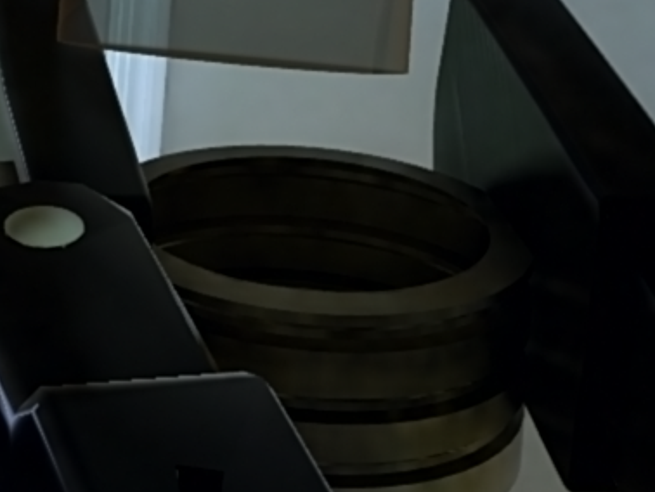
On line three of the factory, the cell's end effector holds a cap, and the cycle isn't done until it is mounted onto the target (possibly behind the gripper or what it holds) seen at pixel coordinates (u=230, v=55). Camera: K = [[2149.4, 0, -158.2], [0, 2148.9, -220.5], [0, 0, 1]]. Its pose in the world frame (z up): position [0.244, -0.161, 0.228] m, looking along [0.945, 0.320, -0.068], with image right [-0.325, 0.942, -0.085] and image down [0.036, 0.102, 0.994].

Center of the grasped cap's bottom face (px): [307, 218]
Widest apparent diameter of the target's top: 354 px
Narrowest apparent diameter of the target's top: 15 px
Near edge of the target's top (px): [225, 63]
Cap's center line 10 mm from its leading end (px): [301, 350]
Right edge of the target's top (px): [410, 72]
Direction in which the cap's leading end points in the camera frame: [0.00, -0.98, -0.19]
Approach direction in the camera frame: [0.08, -0.99, 0.07]
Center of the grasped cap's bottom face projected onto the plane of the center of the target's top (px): [318, 64]
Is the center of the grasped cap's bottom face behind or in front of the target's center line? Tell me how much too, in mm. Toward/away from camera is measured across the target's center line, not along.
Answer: Can't tell exactly from this view: probably between 3 mm in front and 9 mm behind. A closer look or another angle would help.
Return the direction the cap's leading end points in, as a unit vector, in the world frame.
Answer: [-0.21, -0.16, -0.96]
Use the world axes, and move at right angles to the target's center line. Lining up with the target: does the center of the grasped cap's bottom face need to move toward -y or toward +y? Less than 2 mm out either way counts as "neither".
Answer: -y
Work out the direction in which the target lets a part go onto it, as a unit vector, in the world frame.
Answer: [0.00, 0.00, -1.00]
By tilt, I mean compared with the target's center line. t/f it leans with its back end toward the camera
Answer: false
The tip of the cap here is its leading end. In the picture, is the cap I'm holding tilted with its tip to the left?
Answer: Yes
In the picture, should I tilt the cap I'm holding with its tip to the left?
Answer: No
